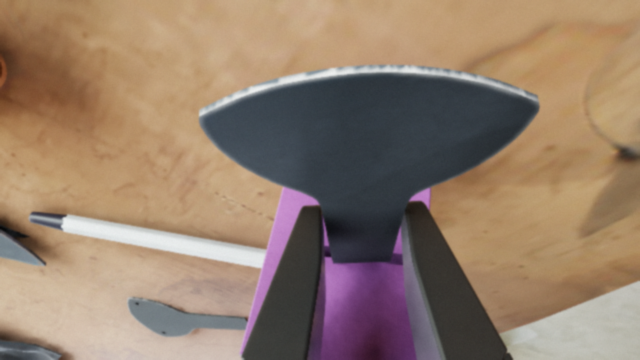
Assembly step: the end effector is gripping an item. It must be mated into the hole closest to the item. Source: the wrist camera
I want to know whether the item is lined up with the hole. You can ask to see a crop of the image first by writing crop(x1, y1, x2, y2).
crop(190, 0, 500, 310)
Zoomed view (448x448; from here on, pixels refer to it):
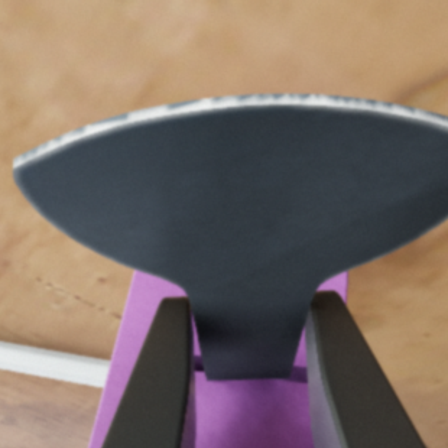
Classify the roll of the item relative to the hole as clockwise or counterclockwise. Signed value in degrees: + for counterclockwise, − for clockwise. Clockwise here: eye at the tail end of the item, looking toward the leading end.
+9
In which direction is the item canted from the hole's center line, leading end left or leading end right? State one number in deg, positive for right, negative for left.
-1
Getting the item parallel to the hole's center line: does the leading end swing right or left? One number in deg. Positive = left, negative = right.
-1
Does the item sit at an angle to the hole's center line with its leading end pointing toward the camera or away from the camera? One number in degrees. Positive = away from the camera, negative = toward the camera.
+12
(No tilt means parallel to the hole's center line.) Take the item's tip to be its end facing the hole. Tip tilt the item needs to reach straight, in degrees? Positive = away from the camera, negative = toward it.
-12°
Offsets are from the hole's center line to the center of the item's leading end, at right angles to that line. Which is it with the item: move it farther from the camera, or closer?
Move it farther from the camera, 2 mm.
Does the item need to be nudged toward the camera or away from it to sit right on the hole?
Away from it
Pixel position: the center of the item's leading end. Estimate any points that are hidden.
(247, 376)
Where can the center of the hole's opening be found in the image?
(250, 369)
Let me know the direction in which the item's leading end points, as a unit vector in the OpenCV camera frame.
[0.05, 0.46, 0.89]
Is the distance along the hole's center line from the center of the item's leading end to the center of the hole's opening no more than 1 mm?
Yes
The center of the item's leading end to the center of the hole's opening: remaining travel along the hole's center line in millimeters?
0 mm
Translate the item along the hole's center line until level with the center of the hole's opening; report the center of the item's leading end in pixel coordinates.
(247, 376)
